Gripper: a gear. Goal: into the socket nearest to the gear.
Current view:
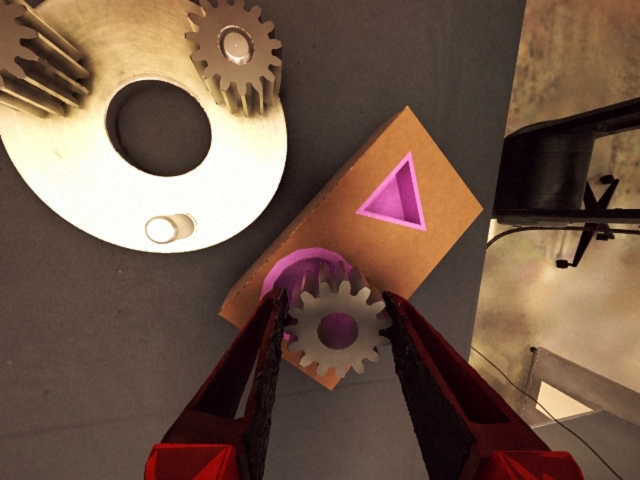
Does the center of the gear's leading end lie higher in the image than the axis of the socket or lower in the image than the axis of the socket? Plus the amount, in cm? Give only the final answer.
Higher, 0.38 cm
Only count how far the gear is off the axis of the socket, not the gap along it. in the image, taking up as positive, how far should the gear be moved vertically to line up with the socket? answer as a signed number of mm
-3.8 mm
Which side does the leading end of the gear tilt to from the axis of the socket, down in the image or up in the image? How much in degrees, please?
Up, 3°
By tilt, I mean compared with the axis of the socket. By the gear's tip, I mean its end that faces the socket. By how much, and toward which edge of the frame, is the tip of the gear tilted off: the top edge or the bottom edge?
3° toward the top edge
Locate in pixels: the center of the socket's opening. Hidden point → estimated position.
(312, 297)
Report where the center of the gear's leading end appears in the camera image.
(334, 300)
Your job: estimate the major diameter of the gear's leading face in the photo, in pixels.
85 px
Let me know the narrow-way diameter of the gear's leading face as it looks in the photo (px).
78 px
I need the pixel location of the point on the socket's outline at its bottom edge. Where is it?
(312, 335)
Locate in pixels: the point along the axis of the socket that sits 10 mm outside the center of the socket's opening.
(316, 304)
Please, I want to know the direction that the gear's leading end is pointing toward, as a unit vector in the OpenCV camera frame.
[0.01, -0.18, 0.98]
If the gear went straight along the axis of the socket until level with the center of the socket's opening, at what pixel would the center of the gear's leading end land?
(325, 289)
